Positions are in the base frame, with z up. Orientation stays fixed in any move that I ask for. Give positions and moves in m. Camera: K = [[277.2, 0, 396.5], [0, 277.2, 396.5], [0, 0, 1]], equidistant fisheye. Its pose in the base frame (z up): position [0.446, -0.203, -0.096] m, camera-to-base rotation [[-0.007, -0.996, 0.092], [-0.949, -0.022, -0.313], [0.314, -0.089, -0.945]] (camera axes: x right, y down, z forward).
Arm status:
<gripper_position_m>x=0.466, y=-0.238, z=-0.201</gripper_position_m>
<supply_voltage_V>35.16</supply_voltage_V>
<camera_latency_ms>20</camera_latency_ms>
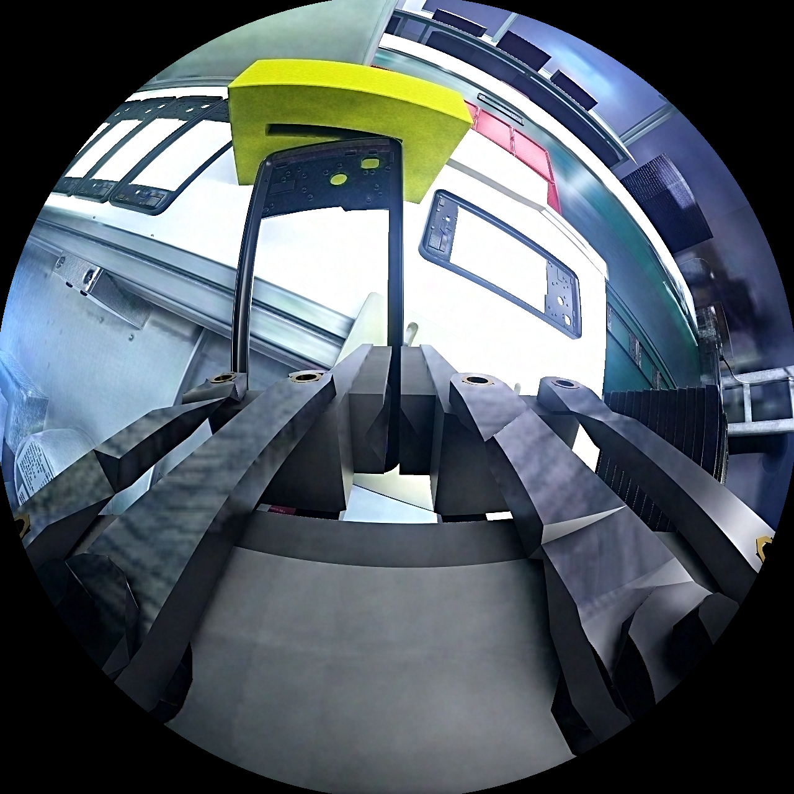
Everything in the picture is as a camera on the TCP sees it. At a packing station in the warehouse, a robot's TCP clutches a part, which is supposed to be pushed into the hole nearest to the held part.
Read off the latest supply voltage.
35.16 V
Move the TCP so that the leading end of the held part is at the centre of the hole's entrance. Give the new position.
x=0.483, y=-0.238, z=-0.203
